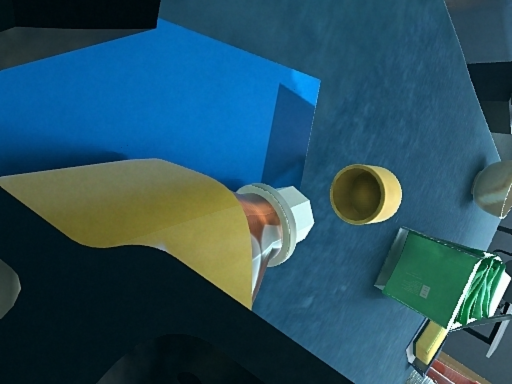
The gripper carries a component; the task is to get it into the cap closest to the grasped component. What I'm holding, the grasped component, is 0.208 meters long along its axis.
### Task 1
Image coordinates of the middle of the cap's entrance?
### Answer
[355, 194]
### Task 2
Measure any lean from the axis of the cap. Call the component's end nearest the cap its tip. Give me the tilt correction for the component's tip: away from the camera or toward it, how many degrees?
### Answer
Toward the camera, 4°
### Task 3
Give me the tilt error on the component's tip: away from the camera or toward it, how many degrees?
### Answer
Away from the camera, 4°
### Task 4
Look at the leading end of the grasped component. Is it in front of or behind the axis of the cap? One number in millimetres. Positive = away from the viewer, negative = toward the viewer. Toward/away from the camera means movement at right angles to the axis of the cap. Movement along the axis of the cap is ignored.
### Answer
9.3
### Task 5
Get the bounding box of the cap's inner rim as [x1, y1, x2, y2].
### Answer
[332, 168, 381, 220]
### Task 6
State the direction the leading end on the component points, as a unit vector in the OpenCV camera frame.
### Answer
[0.71, -0.22, 0.67]
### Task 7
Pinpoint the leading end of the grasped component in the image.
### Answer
[290, 212]
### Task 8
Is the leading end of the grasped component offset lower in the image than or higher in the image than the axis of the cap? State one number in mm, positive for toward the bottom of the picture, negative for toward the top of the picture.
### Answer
7.2
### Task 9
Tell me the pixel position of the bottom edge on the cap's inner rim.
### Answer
[356, 221]
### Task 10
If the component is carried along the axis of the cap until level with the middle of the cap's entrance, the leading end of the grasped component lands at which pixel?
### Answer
[339, 209]
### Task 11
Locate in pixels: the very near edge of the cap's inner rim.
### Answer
[381, 192]
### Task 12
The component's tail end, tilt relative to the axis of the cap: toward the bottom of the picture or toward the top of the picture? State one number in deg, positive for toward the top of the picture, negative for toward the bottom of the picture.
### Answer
-13
